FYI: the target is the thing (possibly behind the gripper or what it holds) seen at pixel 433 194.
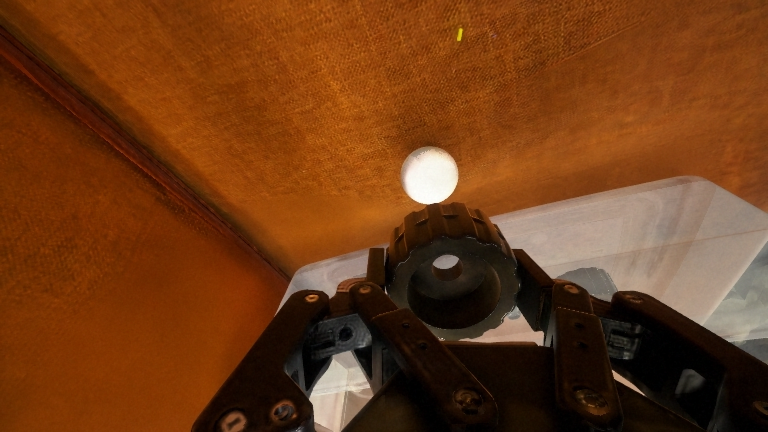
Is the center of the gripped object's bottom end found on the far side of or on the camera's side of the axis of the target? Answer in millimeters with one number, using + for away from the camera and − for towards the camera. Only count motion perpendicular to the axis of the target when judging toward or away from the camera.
+3.4
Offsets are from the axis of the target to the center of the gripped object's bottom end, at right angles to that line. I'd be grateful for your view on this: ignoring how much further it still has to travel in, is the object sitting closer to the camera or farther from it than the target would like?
farther
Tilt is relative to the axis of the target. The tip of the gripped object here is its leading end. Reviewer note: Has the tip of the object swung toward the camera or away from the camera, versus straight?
The tip has swung 23.4° away from the camera.
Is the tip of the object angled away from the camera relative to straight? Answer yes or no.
yes
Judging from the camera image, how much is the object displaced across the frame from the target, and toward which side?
2.6 mm toward the left
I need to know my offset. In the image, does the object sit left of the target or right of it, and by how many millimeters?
Left of it, 2.6 mm
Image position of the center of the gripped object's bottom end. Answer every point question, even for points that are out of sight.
(444, 255)
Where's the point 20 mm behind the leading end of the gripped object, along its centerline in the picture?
(449, 277)
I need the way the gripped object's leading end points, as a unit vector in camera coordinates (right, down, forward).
[0.05, -0.40, 0.91]
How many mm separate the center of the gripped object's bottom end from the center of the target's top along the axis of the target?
42.6 mm
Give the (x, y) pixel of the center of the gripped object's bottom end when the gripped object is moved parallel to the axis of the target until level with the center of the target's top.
(430, 199)
